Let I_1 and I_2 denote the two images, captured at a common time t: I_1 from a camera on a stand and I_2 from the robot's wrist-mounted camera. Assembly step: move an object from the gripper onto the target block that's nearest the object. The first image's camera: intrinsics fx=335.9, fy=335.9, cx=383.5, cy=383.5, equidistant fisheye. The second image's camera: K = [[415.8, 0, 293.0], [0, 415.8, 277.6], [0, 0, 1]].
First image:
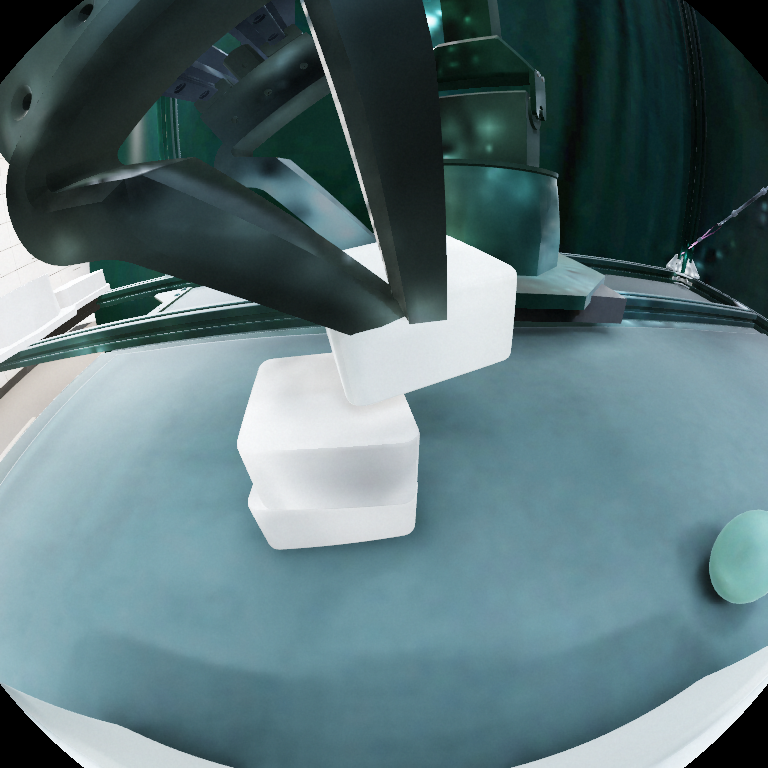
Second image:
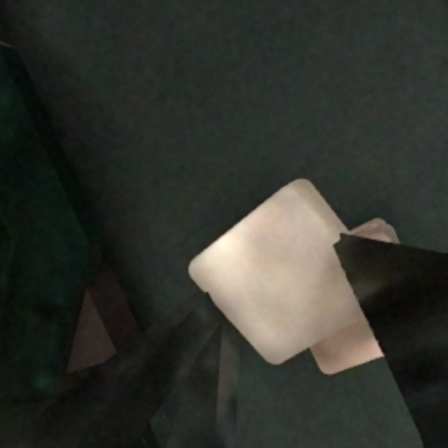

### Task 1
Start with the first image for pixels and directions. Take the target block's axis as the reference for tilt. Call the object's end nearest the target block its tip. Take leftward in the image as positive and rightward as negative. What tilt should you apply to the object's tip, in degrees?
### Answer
5°
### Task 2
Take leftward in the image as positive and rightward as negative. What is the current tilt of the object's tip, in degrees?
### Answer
-5°
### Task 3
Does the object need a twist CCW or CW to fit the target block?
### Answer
It needs a 10° twist CW.
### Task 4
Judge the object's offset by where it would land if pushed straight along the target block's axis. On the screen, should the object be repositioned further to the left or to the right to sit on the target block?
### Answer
It should be repositioned further to the left.
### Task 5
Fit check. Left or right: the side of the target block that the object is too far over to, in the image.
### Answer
Right
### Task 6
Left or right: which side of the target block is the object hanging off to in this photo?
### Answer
right
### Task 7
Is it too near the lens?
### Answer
No
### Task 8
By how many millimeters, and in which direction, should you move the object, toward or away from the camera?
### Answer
10 mm toward the camera
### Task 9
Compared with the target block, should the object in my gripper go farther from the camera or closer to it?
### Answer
It should go closer to the camera.
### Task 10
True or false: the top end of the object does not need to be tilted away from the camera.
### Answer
False
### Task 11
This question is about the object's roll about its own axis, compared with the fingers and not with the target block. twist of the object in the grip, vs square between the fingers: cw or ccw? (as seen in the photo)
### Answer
ccw
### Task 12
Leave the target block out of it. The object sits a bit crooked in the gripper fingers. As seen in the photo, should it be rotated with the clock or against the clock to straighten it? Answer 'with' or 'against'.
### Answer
with
